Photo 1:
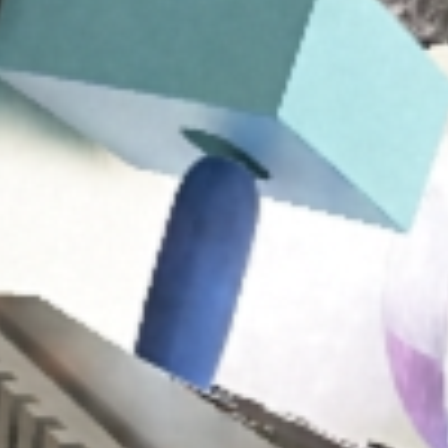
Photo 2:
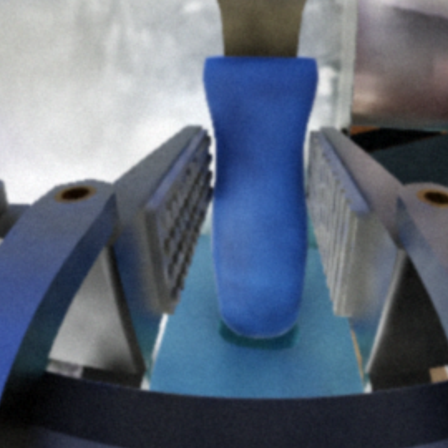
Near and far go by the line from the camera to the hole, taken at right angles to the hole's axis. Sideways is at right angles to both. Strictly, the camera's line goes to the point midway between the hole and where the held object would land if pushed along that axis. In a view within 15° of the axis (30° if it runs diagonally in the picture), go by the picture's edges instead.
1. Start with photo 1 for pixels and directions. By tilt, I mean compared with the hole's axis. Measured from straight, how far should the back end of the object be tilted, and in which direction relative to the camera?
6.1°, toward the camera
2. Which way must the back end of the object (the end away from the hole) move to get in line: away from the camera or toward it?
Toward it
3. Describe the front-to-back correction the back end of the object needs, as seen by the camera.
Leaning toward the camera
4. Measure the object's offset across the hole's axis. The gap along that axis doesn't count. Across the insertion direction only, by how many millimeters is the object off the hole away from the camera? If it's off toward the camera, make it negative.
-1 mm
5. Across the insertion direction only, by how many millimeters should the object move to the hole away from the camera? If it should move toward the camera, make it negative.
+1 mm
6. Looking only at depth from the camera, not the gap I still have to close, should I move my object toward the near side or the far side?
Toward the far side.
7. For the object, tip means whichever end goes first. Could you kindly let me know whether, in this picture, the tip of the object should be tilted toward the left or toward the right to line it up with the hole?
The tip should be tilted toward the right.
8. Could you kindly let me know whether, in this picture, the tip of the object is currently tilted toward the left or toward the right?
The tip is tilted toward the left.
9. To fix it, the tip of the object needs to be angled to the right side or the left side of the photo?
It needs to be angled to the right side.
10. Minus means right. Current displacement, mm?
-1 mm
